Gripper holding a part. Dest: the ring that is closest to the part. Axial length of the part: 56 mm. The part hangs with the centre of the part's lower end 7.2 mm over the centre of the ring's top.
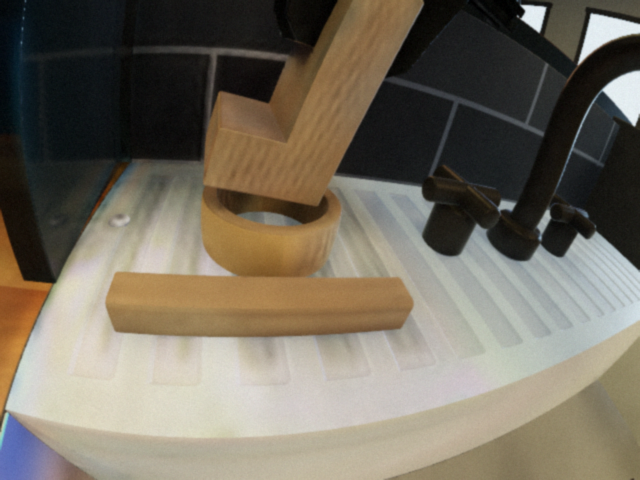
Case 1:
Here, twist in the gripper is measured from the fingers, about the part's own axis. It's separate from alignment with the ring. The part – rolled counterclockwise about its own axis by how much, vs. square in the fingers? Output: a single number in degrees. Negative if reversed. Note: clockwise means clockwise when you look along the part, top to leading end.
0

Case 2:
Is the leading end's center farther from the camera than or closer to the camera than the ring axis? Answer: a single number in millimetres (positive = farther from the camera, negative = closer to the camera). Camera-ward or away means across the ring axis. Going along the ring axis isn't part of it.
1

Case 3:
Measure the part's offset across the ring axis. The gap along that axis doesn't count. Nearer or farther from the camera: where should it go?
nearer

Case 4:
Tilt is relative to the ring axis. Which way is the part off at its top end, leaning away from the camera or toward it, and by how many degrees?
Toward the camera, 4°

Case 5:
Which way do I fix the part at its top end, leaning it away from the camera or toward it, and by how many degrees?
Away from the camera, 4°

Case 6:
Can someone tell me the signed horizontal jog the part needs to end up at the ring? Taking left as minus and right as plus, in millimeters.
+6 mm

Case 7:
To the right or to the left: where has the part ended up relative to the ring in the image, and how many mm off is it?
To the left, 6 mm

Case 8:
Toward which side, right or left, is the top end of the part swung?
right

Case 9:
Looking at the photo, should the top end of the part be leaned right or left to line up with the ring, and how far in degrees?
Left, 12°

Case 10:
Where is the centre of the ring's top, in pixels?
(273, 195)

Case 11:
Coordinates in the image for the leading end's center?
(256, 168)

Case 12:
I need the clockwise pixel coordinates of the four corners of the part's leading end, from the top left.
(205, 136), (294, 156), (317, 208), (202, 186)

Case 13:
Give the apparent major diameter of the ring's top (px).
141

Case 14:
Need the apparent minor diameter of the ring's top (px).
67

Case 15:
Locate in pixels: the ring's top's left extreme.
(203, 187)

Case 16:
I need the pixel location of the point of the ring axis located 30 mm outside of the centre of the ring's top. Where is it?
(291, 90)

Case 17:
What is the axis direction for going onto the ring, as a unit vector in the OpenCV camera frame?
[-0.20, 0.81, 0.55]

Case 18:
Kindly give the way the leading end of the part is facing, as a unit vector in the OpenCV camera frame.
[-0.40, 0.73, 0.55]

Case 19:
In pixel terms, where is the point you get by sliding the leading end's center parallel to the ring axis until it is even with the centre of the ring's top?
(253, 191)

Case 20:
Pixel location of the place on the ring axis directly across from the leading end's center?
(276, 172)
